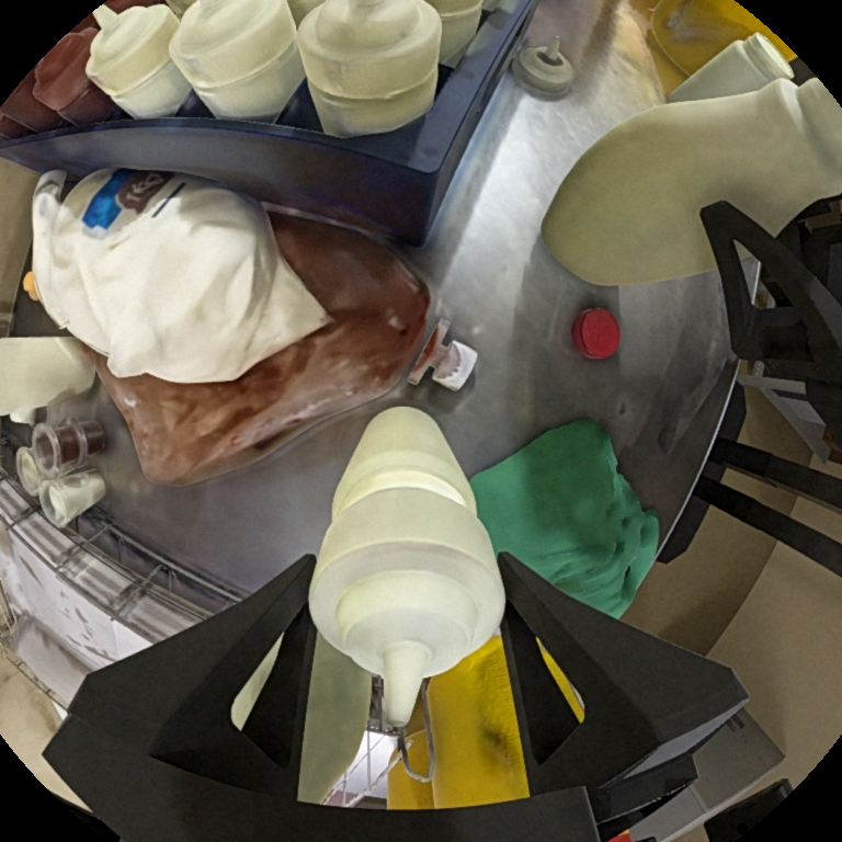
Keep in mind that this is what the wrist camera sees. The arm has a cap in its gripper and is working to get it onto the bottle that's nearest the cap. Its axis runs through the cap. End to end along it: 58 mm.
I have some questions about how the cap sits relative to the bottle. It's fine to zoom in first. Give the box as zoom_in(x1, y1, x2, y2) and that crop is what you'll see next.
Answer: zoom_in(180, 370, 630, 820)
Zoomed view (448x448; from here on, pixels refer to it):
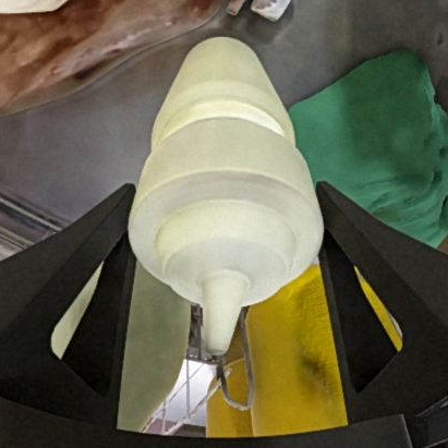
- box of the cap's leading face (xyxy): [142, 118, 310, 247]
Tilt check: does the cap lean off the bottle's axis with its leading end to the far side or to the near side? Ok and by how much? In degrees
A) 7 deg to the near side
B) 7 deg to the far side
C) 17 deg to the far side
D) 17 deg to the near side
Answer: A
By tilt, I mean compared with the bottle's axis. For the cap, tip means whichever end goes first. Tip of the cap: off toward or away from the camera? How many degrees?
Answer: Toward, 7°
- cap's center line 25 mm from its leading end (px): (225, 250)
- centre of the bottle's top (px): (224, 185)
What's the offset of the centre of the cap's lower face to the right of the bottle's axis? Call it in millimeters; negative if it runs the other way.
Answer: 0.5
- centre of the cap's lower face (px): (225, 192)
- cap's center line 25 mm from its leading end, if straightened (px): (227, 242)
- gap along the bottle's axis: 4.4 mm
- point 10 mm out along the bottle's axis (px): (224, 201)
